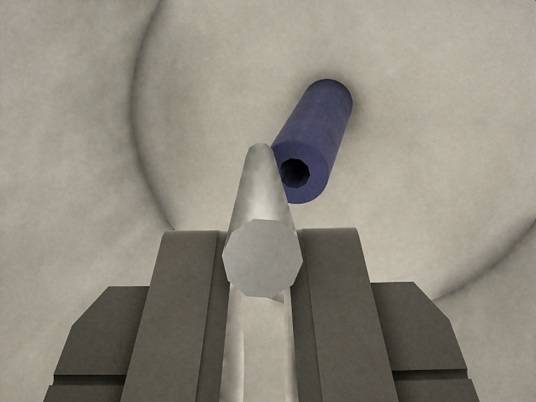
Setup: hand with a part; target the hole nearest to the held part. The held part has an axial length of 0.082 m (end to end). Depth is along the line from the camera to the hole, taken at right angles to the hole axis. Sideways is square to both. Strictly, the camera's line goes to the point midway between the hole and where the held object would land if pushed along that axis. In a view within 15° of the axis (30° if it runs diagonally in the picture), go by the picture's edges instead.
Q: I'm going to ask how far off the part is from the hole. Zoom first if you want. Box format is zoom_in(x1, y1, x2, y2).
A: zoom_in(160, 30, 380, 250)
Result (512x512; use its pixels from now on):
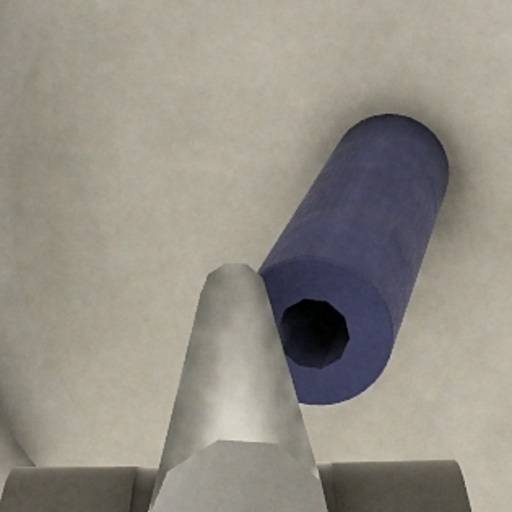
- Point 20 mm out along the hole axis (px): [266, 432]
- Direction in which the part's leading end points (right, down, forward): [-0.02, -0.16, 0.99]

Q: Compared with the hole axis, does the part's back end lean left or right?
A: Right

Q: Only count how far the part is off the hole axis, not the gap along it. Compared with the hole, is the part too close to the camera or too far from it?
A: Too close

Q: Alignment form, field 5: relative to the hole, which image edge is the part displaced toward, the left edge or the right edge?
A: Left edge
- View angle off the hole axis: 25 deg
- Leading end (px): [233, 296]
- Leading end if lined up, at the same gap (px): [306, 347]
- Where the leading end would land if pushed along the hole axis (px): [241, 284]
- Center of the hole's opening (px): [312, 334]

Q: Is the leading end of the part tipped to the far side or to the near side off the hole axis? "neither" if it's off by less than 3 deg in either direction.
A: Far side
